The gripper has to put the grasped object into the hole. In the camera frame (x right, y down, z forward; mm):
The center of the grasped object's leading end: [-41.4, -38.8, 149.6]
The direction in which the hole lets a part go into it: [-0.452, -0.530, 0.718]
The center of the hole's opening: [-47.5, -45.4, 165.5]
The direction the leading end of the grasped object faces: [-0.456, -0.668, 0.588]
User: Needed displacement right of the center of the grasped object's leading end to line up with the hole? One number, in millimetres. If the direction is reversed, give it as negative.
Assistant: 2
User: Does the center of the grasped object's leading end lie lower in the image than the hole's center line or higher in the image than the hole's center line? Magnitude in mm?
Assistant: Higher, 4 mm
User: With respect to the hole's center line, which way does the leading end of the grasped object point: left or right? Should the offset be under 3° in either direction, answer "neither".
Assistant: neither
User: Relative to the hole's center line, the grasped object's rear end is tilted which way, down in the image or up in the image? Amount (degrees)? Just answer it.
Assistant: Down, 11°
